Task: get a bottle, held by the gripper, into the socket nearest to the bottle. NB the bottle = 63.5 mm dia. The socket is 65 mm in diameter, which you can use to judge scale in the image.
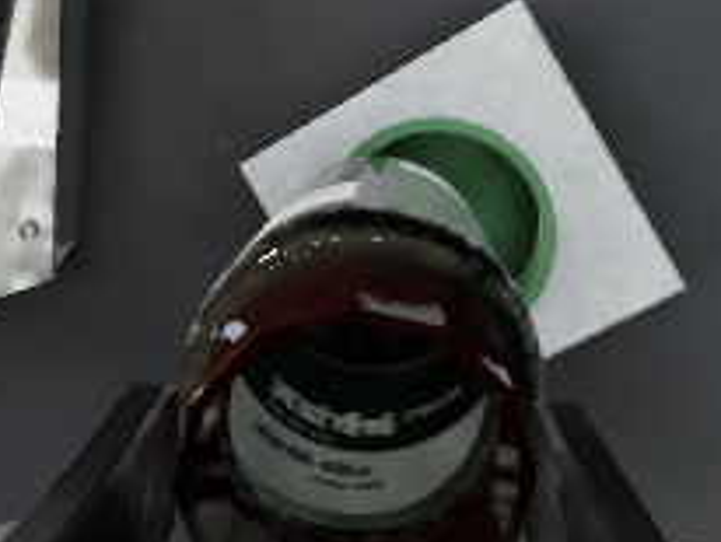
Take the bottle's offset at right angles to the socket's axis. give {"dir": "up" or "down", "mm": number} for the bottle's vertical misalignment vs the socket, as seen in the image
{"dir": "down", "mm": 6.0}
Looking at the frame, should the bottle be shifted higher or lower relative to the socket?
Higher
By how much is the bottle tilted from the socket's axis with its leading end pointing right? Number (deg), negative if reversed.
-10
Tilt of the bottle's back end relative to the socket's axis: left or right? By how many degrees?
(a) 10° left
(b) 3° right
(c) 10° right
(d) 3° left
c
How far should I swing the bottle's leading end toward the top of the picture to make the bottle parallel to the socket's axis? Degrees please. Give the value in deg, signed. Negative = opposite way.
-1
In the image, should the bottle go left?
No
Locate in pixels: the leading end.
(377, 256)
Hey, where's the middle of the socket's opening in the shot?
(436, 235)
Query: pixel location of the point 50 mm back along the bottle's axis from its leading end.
(371, 314)
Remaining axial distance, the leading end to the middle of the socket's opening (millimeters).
Unclear from nearly end-on: roughly 0 to 10 mm. A look from the side would help.
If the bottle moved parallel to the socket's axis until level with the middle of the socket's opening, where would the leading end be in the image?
(380, 252)
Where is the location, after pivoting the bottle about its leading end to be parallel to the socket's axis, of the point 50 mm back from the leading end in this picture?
(334, 309)
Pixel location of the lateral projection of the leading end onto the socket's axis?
(434, 238)
